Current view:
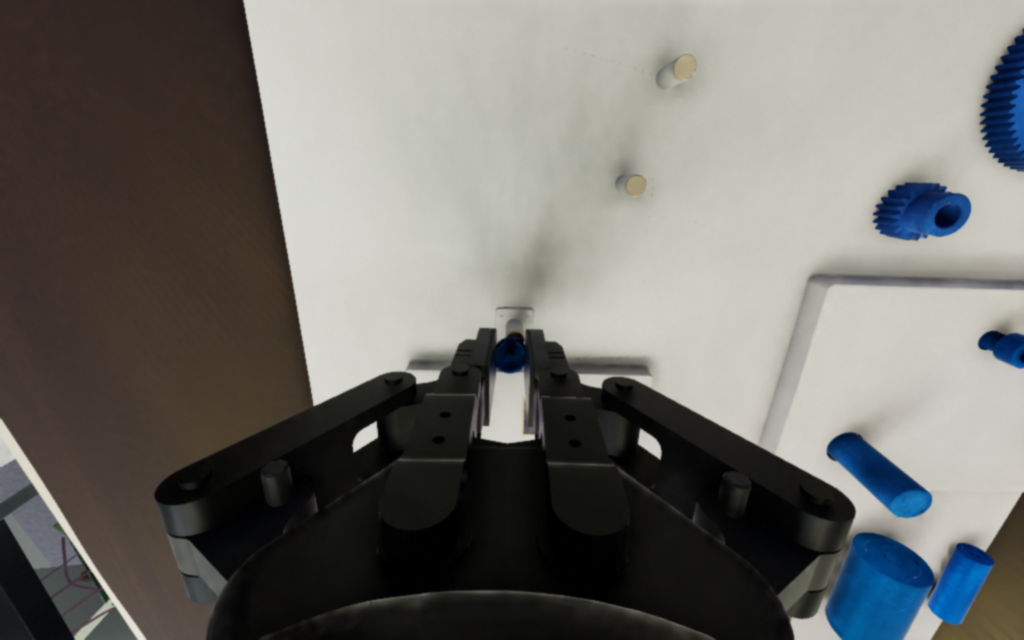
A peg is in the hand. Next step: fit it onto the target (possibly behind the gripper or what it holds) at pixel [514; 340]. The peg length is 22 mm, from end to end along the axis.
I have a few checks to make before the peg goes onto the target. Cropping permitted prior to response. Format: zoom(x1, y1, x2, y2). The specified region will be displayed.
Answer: zoom(440, 310, 540, 410)
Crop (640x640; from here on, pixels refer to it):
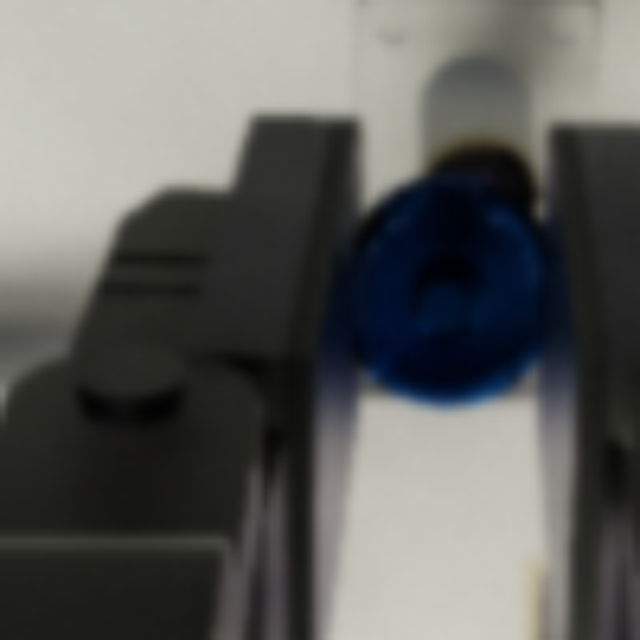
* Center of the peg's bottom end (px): (452, 276)
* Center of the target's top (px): (479, 196)
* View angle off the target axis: 24 degrees
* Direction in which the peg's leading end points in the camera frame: [0.01, 0.01, 1.00]
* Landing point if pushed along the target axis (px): (453, 255)
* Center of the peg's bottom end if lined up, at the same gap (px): (479, 216)
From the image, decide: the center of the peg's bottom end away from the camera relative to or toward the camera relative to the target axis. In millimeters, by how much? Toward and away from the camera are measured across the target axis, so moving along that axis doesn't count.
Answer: Away, 4.4 mm
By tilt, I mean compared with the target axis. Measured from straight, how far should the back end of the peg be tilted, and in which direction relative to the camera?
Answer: 21°, away from the camera
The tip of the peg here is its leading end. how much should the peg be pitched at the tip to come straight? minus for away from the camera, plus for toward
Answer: +21°
